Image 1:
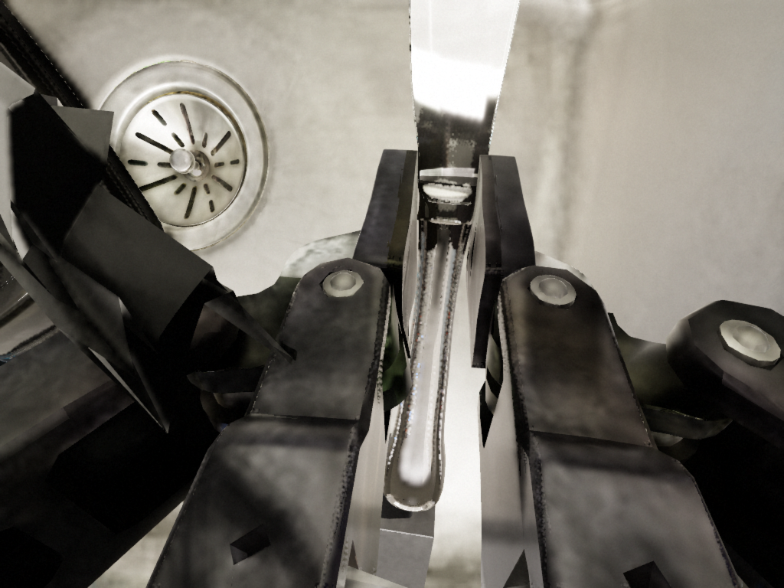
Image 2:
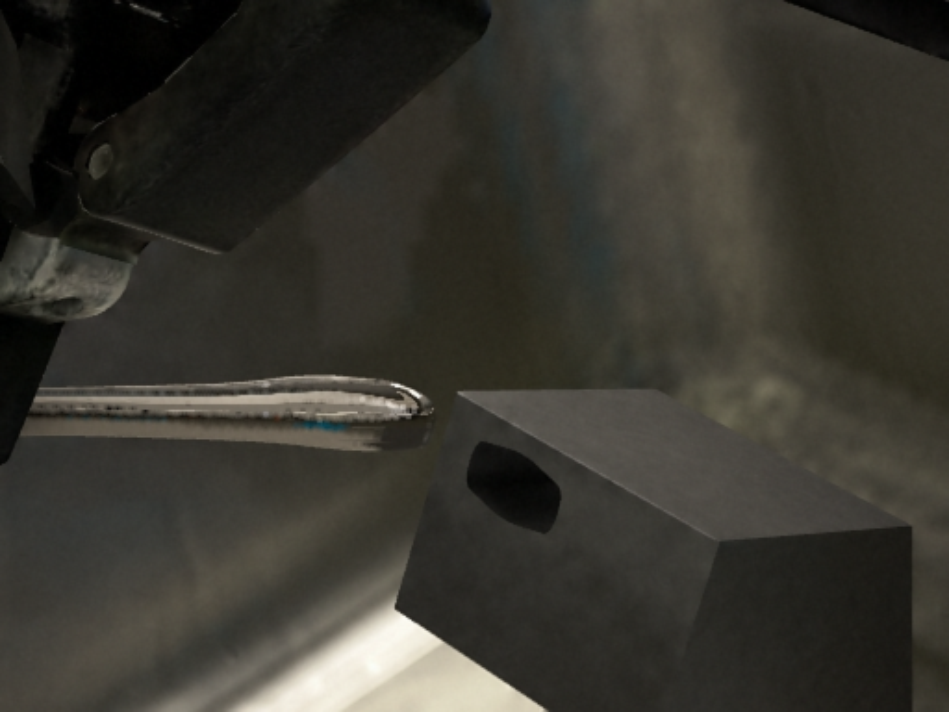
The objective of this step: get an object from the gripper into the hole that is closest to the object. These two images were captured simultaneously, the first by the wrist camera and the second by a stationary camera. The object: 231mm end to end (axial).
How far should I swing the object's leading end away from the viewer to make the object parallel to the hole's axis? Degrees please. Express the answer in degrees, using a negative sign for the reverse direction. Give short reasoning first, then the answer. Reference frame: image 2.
Leading end at (419, 413)
50 mm back along its center line: (214, 411)
If it were straight, that would be at (212, 417)
The difference has a component of 2.8 px toward the viewer
At about 3.87 px/mm, that's 2.8 / 3.87 = 0.7 mm
Its back end leans asin(0.7 / 50) = 1° that way, so its leading end points away from the viewer
Answer: -1

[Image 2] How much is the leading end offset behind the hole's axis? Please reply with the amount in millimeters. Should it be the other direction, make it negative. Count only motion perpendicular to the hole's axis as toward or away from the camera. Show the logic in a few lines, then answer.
Image 2: leading end at (419, 413), hole at (512, 486)
Image 1: leading end at (409, 502), hole at (384, 502)
Let g be the gap along the axis, d the offset away from image 2's camera, and s the offset downward in image 2
s ≈ -14.3 mm
In image 2 it looks 16.5 mm out along the axis: 0.68 g + 0.73 d + 0.02 s = 16.5
In image 1 it looks 9.0 mm across the axis (right is positive): 0.93 d - 0.36 s = 9.0
Solving: g = 20.2 mm, d = 4.1 mm
Answer: 4.1

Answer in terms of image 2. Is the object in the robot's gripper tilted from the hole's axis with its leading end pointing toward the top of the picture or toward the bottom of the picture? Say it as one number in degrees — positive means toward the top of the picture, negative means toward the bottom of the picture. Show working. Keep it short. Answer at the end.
Leading end at (419, 413)
50 mm back along its center line: (214, 411)
If it were straight, that would be at (212, 417)
The difference has a component of 5.5 px toward the top of the picture
At about 5.89 px/mm, that's 5.5 / 5.89 = 0.9 mm
Its back end leans asin(0.9 / 50) = 1° that way, so its leading end points toward the bottom of the picture
Answer: -1

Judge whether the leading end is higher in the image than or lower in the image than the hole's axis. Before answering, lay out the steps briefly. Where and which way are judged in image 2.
Leading end at (419, 413), hole at (512, 486)
Gap along the axis ≈ 20.3 mm
Pushed straight in, it lands at (494, 411)
Its miss has a component of 75.8 px toward the top of the picture
Scale that way ≈ 5.31 px/mm
Offset = 75.8 / 5.31 = 14.3 mm
Answer: Higher
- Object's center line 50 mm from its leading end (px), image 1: (422, 404)
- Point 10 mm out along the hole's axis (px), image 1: (385, 487)
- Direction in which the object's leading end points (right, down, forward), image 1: [-0.05, 0.83, 0.55]
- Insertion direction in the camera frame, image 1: [-0.06, 0.85, 0.53]
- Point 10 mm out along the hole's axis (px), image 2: (476, 488)
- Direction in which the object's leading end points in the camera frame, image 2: [0.68, 0.02, 0.73]
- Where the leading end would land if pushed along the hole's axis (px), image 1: (405, 533)

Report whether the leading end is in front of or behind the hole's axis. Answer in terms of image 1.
In front

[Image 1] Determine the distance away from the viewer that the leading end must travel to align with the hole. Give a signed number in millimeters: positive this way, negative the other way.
11.4

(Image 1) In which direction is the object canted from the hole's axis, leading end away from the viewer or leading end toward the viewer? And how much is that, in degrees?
Away, 1°

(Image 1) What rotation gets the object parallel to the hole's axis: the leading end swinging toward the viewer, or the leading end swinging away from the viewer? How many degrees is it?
Toward, 1°
